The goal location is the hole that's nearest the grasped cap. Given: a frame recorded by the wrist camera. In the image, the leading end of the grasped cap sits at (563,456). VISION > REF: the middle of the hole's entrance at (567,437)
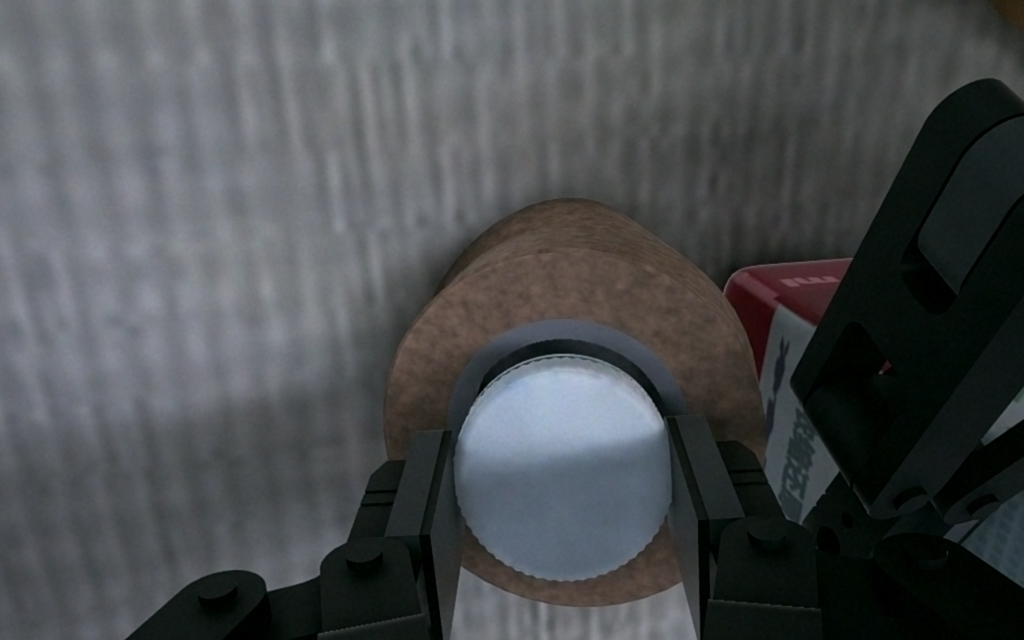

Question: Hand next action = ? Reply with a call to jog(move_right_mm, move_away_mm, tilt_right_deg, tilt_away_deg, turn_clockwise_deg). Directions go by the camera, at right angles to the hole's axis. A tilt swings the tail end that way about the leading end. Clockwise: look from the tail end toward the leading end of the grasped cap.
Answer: jog(-0.5, 0.2, -5, 11, 0)
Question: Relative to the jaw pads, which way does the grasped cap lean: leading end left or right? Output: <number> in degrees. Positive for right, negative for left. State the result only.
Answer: 0
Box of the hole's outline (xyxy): [466, 339, 670, 531]
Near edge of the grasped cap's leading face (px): (594,357)
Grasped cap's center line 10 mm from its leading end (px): (564,471)
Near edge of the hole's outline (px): (597,343)
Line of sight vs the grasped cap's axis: 15 degrees
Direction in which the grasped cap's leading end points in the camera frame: [0.05, -0.12, 0.99]
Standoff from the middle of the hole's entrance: 0.90 cm
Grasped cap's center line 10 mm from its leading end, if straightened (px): (556,480)
